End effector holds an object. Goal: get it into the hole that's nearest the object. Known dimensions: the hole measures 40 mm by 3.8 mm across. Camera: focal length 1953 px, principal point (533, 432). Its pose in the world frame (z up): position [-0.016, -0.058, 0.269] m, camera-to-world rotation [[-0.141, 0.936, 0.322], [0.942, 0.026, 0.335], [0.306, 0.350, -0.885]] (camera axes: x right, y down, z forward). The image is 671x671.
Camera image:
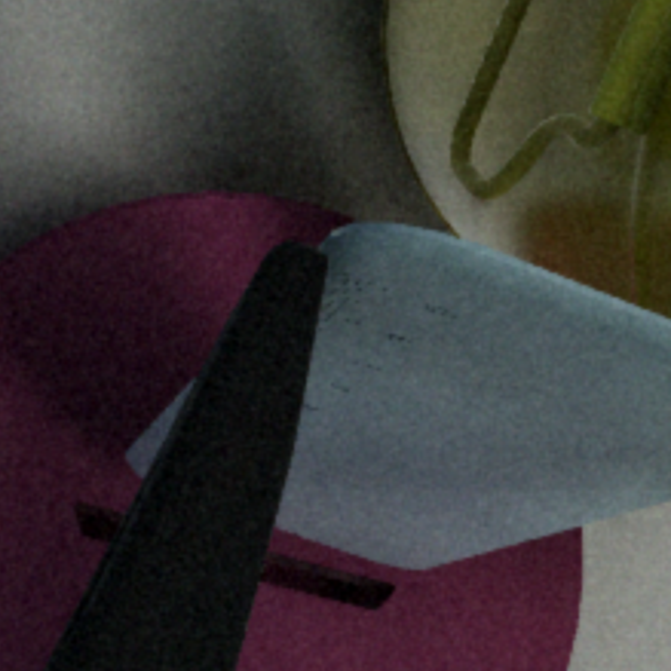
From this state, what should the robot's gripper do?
Swing the object's back end 4 degrees toward the bottom of the picture, pivoting on its leading end. Roll it 4 degrees counterclockwise, as seen from its back end. Shift the object 2.8 mm left and 4.5 mm toward the bottom of the picture. Then push it straight in.
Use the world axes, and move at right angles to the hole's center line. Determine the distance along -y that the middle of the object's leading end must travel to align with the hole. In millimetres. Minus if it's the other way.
+2.8
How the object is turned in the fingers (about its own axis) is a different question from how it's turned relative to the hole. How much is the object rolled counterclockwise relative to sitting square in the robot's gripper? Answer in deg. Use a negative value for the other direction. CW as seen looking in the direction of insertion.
-2
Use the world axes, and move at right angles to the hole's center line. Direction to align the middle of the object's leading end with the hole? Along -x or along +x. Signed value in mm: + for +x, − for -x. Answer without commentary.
+4.1
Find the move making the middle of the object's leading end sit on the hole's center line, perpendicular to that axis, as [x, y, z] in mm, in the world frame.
[4.1, -2.8, 1.8]
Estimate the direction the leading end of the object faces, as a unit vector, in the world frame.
[0.48, 0.02, -0.88]
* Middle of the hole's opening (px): (236, 559)
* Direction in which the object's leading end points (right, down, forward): [-0.32, 0.14, 0.94]
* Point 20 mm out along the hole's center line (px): (269, 556)
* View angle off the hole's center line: 11 degrees
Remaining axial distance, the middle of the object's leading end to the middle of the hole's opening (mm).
Hard to tell when looking along the axis: probably 0 to 14 mm. A side view would settle it.
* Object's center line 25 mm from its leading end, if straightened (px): (318, 513)
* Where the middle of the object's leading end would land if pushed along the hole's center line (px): (259, 522)
